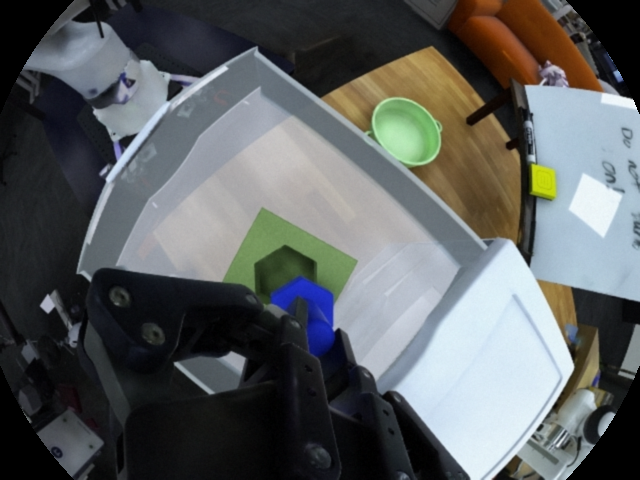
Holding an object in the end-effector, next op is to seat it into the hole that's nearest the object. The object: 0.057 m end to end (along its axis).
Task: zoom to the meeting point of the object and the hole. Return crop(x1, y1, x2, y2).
crop(210, 180, 430, 400)
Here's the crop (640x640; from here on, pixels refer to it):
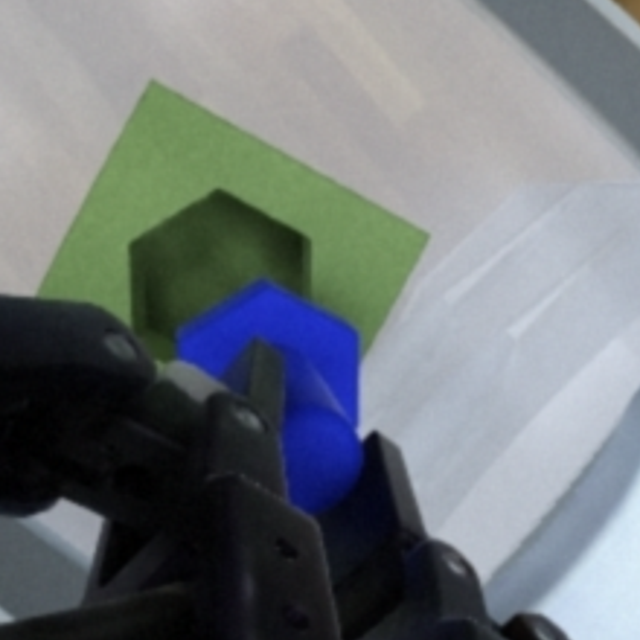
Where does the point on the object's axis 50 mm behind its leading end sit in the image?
x=299, y=452
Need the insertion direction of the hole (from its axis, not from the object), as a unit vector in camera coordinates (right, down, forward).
[-0.11, 0.03, 0.99]
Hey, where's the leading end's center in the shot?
x=264, y=372
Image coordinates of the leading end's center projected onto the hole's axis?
x=219, y=296
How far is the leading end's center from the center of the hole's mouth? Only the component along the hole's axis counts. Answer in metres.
Hard to tell when looking along the axis: about 0.0000 to 0.0090 m. A look from the side would settle it.
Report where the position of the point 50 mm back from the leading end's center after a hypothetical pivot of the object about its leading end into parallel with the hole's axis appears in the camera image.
x=272, y=439
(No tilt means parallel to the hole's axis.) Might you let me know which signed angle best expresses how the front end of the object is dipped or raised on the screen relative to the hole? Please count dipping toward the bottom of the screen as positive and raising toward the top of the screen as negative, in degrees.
-3°
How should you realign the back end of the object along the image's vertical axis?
Tilt it up
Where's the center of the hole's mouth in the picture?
x=220, y=293
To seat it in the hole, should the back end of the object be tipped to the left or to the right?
left
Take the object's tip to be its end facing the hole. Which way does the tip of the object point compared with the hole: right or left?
Left
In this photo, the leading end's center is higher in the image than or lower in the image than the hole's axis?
Lower
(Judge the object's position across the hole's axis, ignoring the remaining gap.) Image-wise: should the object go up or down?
Up
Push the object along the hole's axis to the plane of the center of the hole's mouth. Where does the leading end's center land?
x=264, y=367
